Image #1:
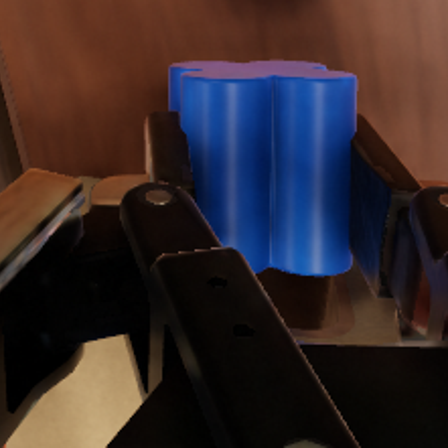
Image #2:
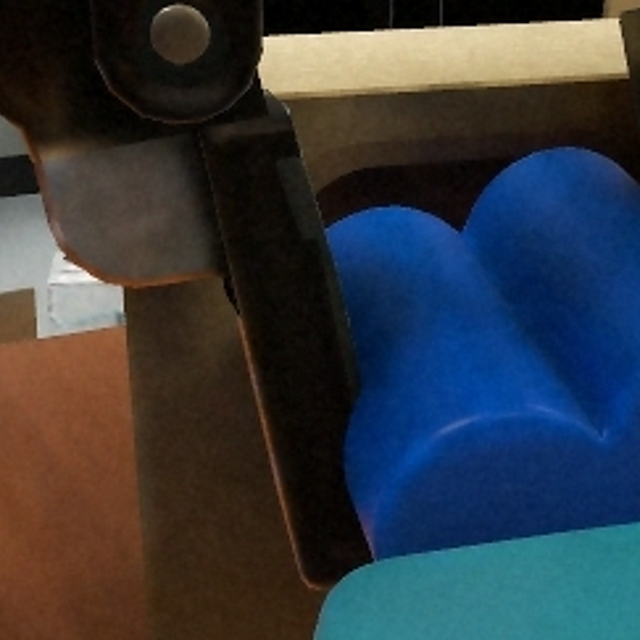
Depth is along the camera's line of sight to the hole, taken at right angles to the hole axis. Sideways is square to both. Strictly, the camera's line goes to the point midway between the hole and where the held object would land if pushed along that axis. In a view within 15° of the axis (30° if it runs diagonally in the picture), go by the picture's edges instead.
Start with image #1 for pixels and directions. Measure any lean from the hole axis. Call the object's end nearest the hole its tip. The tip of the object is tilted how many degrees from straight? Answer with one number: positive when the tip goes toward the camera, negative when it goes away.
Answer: +8°
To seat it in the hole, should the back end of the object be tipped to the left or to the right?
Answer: right
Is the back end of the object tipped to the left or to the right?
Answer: left
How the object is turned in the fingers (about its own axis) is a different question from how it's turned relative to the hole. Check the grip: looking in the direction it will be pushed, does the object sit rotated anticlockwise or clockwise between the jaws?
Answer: It sits rotated anticlockwise between the jaws.
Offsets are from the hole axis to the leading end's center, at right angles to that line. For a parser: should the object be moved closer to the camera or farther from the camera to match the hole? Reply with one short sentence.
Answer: It should be moved farther from the camera.
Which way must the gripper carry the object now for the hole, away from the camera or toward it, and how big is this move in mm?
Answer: Away from the camera, 1.7 mm.
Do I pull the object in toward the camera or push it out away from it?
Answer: Push it out away from the camera, 1.7 mm.
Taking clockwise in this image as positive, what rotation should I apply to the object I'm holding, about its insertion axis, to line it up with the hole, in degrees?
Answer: +14°
